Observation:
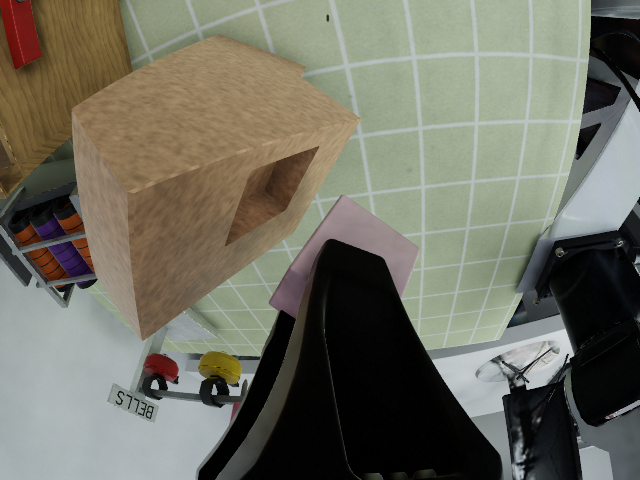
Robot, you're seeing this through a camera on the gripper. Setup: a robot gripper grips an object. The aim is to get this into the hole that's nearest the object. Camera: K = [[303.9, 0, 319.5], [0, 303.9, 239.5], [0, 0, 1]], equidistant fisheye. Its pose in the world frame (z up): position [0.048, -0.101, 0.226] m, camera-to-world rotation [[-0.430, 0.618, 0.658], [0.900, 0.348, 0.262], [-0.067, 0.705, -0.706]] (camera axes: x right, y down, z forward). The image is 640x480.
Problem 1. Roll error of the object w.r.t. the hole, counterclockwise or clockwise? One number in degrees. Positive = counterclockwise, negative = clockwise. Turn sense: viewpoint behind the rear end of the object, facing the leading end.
13.0
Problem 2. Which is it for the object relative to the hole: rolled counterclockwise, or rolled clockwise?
Counterclockwise
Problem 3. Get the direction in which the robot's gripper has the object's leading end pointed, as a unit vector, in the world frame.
[0.01, -0.94, -0.35]
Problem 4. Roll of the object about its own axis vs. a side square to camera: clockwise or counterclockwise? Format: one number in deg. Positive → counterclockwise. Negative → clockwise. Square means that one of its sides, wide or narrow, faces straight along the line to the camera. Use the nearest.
-32.3
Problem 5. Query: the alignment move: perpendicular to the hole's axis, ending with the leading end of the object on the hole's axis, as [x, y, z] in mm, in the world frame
[-1.6, 4.8, -8.0]
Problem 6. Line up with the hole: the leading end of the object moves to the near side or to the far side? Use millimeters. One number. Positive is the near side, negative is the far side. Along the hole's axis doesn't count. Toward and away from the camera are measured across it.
-6
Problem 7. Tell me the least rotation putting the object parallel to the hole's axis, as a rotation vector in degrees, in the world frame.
[11, 0, 0]
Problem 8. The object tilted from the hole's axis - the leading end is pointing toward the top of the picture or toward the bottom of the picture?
Down
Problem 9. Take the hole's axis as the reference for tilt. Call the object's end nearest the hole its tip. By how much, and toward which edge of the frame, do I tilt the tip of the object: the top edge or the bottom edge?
7.6° toward the top edge
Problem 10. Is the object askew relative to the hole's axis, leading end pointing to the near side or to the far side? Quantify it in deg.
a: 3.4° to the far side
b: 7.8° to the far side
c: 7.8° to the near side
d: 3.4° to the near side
c
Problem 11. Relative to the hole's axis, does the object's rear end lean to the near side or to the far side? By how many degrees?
7.8° to the far side
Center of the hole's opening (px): (272, 194)
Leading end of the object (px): (303, 250)
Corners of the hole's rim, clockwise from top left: (251, 170), (320, 145), (285, 210), (224, 247)
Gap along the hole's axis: 25 mm
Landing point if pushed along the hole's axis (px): (254, 206)
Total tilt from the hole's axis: 10.8°
